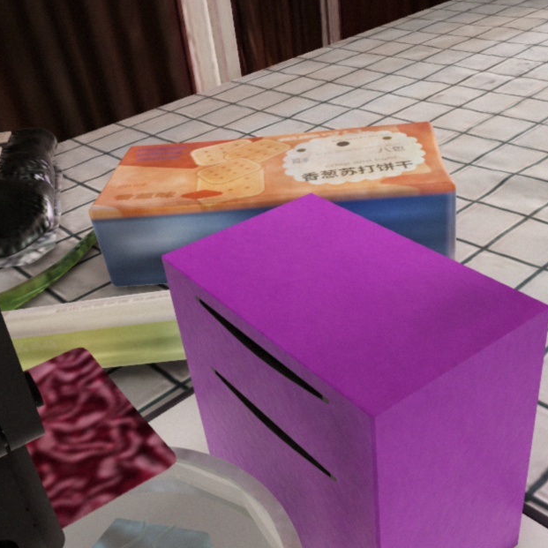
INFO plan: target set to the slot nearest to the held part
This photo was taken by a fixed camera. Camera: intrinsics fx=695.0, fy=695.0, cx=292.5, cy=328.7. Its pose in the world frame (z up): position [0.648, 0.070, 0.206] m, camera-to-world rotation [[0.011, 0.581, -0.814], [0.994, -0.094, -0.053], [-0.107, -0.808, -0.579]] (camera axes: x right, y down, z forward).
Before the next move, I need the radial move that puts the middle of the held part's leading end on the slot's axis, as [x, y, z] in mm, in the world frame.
[0.7, 0.5, -4.0]
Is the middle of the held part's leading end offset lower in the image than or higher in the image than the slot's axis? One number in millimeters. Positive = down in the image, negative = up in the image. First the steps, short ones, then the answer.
Leading end at (127, 398), slot at (255, 348)
Gap along the axis ≈ 36.4 mm
Pushed straight in, it lands at (251, 335)
Its miss has a component of 13.7 px up in the image
Scale that way ≈ 3.75 px/mm
Offset = 13.7 / 3.75 = 3.7 mm
Final answer: -3.7
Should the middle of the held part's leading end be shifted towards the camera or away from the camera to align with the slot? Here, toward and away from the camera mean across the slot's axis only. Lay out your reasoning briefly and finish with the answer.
Leading end at (127, 398), slot at (255, 348)
Gap along the axis ≈ 36.4 mm
Pushed straight in, it lands at (251, 335)
Its miss has a component of 2.7 px towards the camera
Scale that way ≈ 1.43 px/mm
Offset = 2.7 / 1.43 = 1.9 mm
Final answer: away
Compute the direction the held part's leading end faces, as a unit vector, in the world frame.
[-0.58, 0.82, 0.02]
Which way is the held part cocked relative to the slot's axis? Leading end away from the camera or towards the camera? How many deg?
1° towards
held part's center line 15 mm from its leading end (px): (69, 428)
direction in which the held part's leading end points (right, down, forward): [0.80, -0.43, 0.41]
